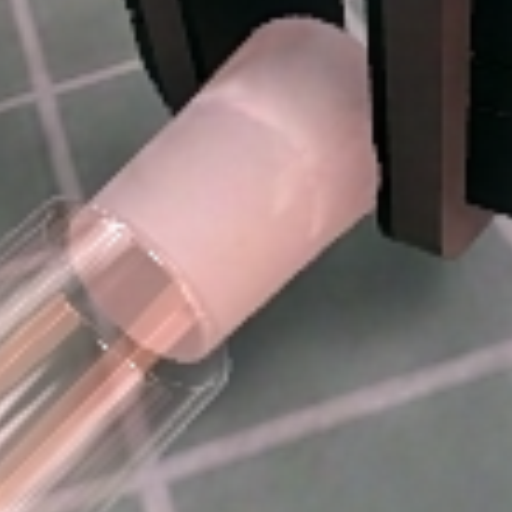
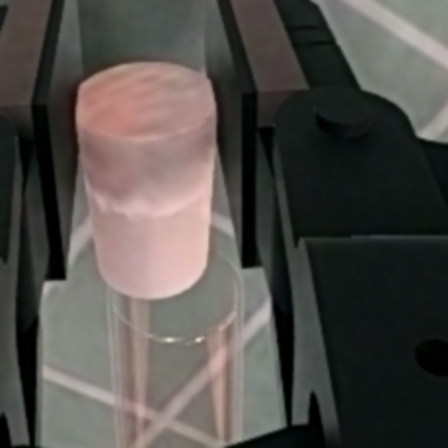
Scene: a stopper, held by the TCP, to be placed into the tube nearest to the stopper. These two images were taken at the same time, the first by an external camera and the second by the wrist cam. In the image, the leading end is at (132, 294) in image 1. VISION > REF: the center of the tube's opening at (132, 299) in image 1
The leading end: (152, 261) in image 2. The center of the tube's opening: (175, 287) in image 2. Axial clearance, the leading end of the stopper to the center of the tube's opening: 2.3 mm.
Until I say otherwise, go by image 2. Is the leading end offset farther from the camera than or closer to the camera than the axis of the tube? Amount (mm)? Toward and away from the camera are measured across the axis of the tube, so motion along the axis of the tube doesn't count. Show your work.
Image 2: leading end at (152, 261), tube at (175, 287)
Image 1: leading end at (132, 294), tube at (132, 299)
Let g be the gap along the axis, d the offset away from image 2's camera, and s the offset to the right in image 2
s ≈ -3.2 mm
In image 2 it looks 3.7 mm out along the axis: 0.72 g + 0.69 d + 0.01 s = 3.7
In image 1 it looks 0.3 mm out along the axis: 0.91 g - 0.3 d + 0.28 s = 0.3
Solving: g = 2.3 mm, d = 3.0 mm
=> farther, 3.0 mm
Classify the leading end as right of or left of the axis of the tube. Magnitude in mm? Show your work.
Leading end at (152, 261), tube at (175, 287)
Gap along the axis ≈ 2.3 mm
Pushed straight in, it lands at (153, 273)
Its miss has a component of 21.7 px left
Scale that way ≈ 6.87 px/mm
Offset = 21.7 / 6.87 = 3.2 mm
=> left, 3.2 mm
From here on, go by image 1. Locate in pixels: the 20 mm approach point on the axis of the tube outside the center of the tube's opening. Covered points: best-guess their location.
(284, 154)
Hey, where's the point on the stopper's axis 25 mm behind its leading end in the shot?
(307, 128)
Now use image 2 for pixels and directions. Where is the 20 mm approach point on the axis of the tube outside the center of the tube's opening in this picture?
(172, 173)
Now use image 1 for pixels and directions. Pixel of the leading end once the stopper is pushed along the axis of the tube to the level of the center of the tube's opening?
(114, 312)
